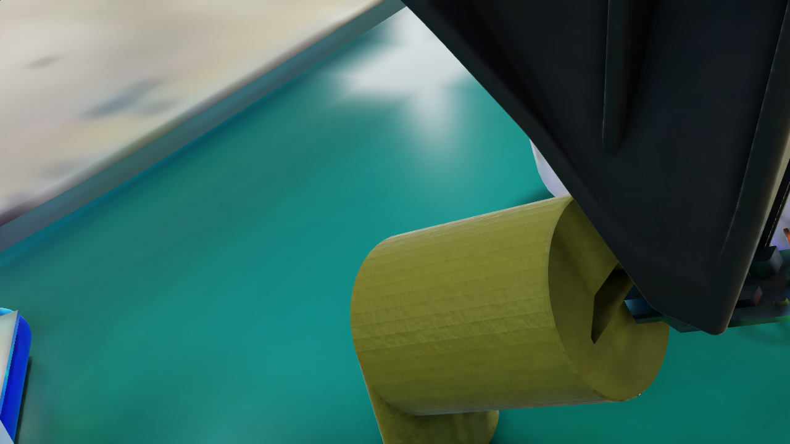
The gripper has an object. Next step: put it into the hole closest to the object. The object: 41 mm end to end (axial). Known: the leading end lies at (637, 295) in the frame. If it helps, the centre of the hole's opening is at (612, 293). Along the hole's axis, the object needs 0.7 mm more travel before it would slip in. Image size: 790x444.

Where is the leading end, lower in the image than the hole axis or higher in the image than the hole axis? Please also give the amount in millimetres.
1.1 mm lower

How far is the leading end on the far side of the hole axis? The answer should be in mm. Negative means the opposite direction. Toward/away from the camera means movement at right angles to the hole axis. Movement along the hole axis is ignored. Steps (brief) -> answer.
Leading end at (637, 295), hole at (612, 293)
Gap along the axis ≈ 0.7 mm
Pushed straight in, it lands at (634, 296)
Its miss has a component of 20.5 px farther from the camera
Scale that way ≈ 3.12 px/mm
Offset = 20.5 / 3.12 = 6.6 mm
Answer: 6.6
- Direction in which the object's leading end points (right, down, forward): [-0.71, 0.17, 0.68]
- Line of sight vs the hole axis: 57°
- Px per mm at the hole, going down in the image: 5.7
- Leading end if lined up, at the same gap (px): (616, 292)
